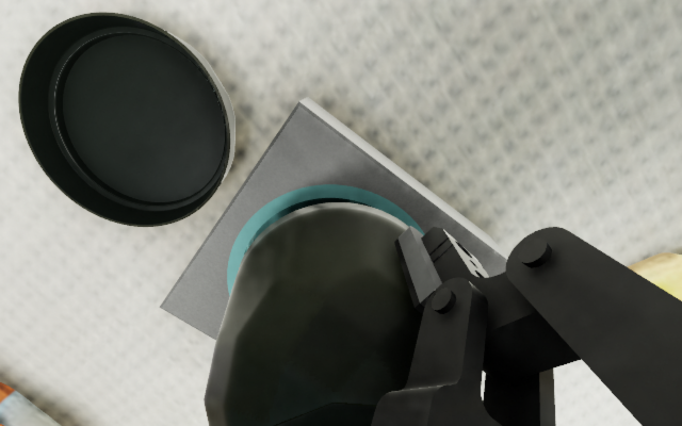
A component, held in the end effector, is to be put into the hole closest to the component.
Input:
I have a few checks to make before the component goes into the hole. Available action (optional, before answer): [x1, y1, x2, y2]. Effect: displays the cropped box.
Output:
[150, 56, 520, 426]
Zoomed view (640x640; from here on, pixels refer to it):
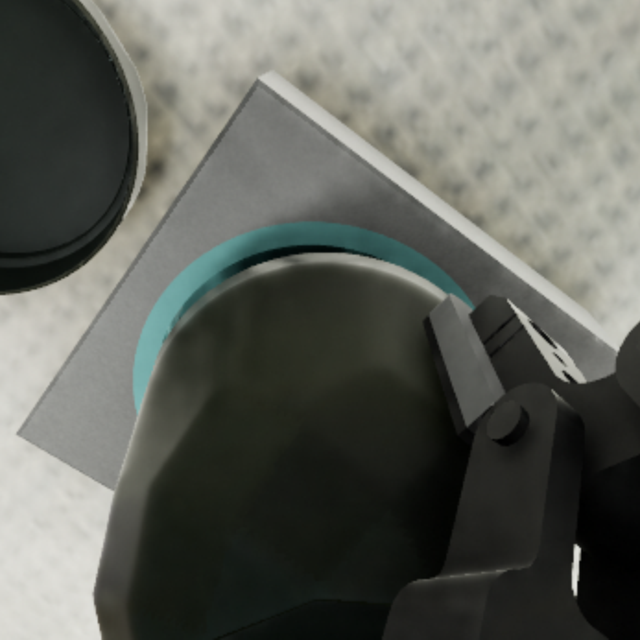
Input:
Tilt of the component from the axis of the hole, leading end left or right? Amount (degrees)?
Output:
left, 4 degrees
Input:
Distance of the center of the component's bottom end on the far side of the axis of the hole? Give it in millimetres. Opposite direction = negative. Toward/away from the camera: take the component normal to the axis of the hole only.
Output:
-4.9
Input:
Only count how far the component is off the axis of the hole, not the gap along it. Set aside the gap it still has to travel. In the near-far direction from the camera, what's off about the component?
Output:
It's too near the camera.
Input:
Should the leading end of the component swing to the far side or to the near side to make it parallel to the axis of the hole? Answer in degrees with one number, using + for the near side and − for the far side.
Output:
-4
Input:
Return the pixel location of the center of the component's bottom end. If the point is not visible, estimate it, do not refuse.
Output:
(325, 414)
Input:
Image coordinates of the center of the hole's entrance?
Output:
(315, 398)
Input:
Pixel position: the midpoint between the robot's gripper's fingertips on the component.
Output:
(333, 466)
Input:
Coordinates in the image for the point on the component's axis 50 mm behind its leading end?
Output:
(336, 619)
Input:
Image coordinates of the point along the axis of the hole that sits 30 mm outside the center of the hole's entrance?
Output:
(308, 478)
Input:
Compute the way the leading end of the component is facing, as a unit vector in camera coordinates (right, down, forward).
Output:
[-0.04, -0.41, 0.91]
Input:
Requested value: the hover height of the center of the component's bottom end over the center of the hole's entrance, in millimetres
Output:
13.9 mm
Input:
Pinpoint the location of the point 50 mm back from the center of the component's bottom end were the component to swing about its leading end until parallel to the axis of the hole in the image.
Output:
(313, 602)
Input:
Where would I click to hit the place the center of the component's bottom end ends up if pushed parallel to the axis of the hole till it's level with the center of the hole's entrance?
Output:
(326, 381)
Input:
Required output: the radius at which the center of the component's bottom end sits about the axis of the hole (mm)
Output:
5.4 mm
